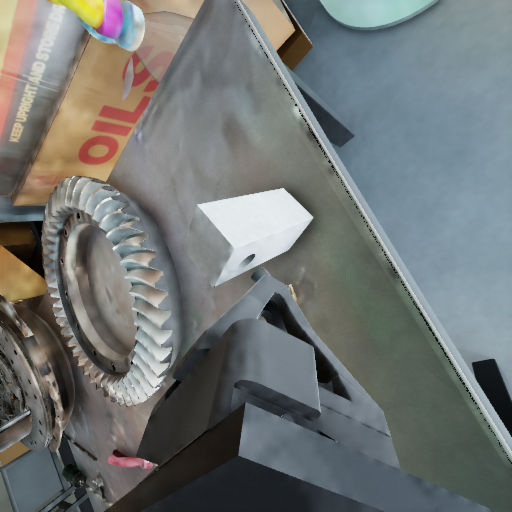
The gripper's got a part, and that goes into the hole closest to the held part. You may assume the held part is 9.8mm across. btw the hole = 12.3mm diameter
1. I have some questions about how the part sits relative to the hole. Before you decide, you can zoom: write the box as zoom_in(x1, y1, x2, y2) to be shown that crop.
zoom_in(210, 220, 310, 320)
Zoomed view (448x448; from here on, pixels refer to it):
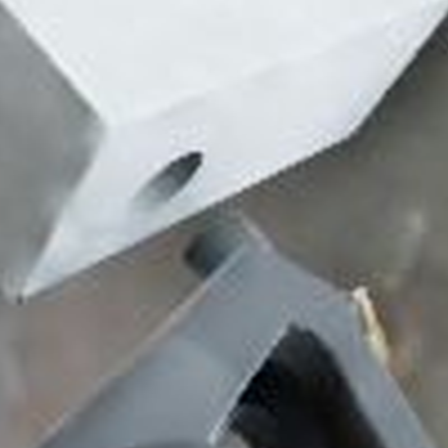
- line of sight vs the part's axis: 76°
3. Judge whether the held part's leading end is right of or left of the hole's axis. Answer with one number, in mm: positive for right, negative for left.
0.4
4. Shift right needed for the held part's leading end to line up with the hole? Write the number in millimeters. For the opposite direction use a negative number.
-0.4
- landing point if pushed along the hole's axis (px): (181, 200)
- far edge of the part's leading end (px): (215, 241)
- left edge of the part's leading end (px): (181, 259)
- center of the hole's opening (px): (164, 186)
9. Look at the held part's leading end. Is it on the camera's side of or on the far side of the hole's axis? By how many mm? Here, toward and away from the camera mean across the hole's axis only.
9.9 mm to the far side
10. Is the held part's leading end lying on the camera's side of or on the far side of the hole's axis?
far side
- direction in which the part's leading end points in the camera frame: [-0.64, -0.71, 0.30]
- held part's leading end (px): (209, 234)
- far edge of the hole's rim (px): (173, 196)
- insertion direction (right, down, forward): [-0.63, -0.72, 0.29]
